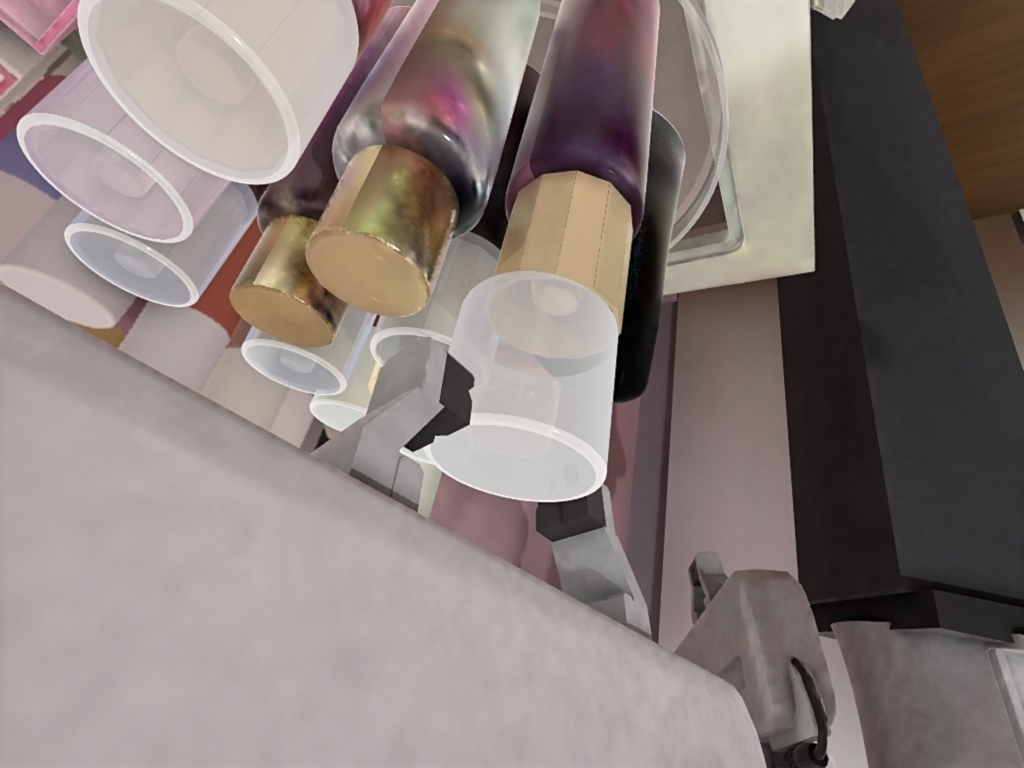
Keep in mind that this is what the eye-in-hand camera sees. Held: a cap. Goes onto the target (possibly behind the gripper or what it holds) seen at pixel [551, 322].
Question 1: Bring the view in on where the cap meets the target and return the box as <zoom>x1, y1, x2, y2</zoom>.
<zoom>350, 170, 680, 500</zoom>
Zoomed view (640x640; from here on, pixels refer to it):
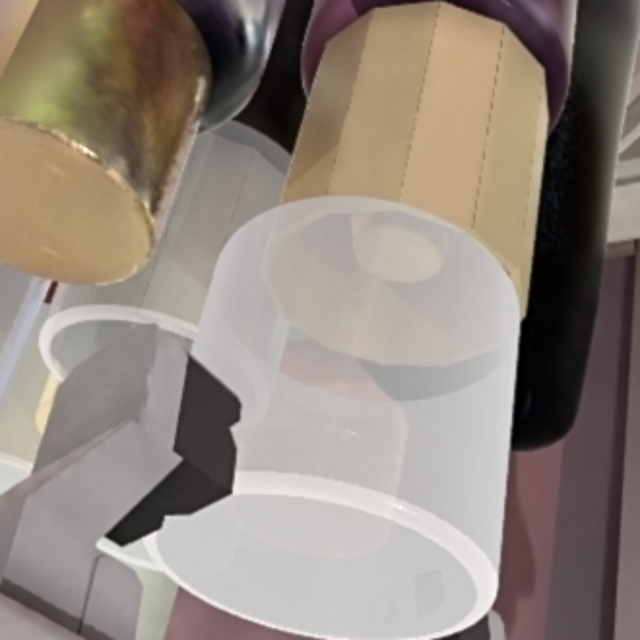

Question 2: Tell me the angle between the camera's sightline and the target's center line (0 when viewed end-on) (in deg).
54

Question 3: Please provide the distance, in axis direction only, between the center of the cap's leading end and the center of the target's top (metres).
0.004

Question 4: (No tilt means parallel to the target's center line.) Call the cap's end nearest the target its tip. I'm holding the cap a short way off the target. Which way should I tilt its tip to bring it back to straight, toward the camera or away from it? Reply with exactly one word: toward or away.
toward

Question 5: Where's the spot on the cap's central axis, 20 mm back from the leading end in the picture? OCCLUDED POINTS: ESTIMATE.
(343, 414)

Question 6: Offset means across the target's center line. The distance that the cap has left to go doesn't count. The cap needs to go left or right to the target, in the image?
Right

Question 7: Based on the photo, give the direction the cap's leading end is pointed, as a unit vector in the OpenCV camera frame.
[0.18, -0.82, 0.54]

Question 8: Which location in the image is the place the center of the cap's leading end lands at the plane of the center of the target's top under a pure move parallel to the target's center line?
(368, 291)

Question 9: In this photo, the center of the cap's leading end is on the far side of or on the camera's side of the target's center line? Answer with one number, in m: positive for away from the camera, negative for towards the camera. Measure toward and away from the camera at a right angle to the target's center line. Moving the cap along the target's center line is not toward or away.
0.000

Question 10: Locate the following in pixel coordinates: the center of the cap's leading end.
(364, 310)

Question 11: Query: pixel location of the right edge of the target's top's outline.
(522, 321)

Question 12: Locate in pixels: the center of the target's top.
(390, 295)
